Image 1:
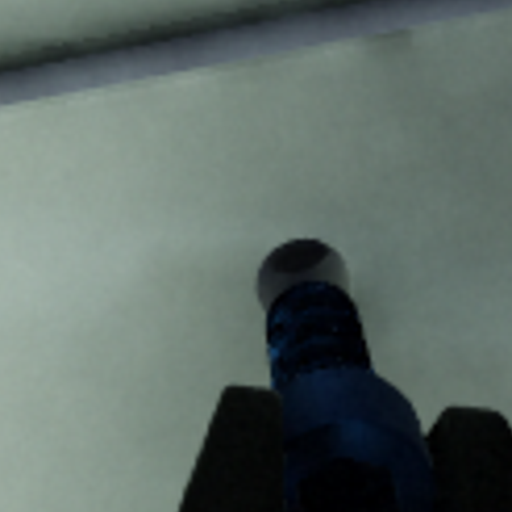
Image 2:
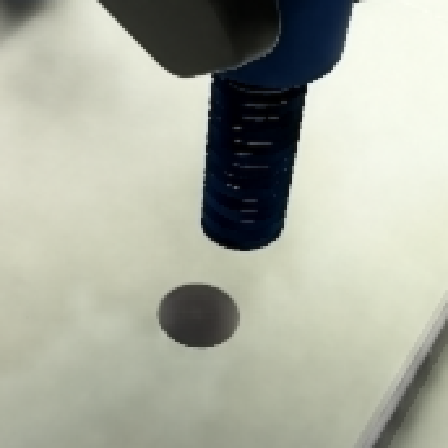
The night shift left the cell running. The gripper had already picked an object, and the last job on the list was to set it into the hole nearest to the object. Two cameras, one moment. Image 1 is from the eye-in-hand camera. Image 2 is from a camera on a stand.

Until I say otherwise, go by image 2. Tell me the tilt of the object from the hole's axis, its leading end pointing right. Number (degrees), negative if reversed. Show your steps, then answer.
Leading end at [242, 223]
10 mm back along its center line: [252, 143]
If it were straight, that would be at [254, 145]
The difference has a component of 2.4 px left
At about 11.28 px/mm, that's 2.4 / 11.28 = 0.2 mm
Its rear end leans asin(0.2 / 10) = 1° that way, so its leading end points right
Answer: 1
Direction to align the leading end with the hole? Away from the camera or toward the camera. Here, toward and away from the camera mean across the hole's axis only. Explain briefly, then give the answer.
Image 2: leading end at [242, 223], hole at [198, 314]
Image 1: leading end at [311, 321], hole at [304, 283]
Let g be the gap along the axis, d the offset away from image 2's camera, and s the offset to the right in image 2
s ≈ 3.2 mm
In image 2 it looks 9.3 mm out along the axis: 0.62 g + 0.78 d - 0.02 s = 9.3
In image 1 it looks -0.1 mm across the axis (right is positive): -0.92 d - 0.39 s = -0.1
Solving: g = 16.7 mm, d = -1.2 mm
Answer: away
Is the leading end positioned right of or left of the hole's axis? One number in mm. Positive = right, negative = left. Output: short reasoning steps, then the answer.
Leading end at [242, 223], hole at [198, 314]
Gap along the axis ≈ 16.6 mm
Pushed straight in, it lands at [225, 327]
Its miss has a component of 28.6 px right
Scale that way ≈ 8.96 px/mm
Offset = 28.6 / 8.96 = 3.2 mm
Answer: 3.2
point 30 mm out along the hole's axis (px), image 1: [338, 431]
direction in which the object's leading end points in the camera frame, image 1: [-0.03, -0.28, 0.96]
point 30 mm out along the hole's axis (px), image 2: [223, 100]
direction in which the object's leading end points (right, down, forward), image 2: [-0.09, 0.64, 0.76]
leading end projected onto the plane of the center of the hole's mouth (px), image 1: [295, 251]
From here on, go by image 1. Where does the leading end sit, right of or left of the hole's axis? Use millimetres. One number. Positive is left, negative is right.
0.1
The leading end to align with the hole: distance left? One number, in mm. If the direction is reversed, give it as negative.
-0.1
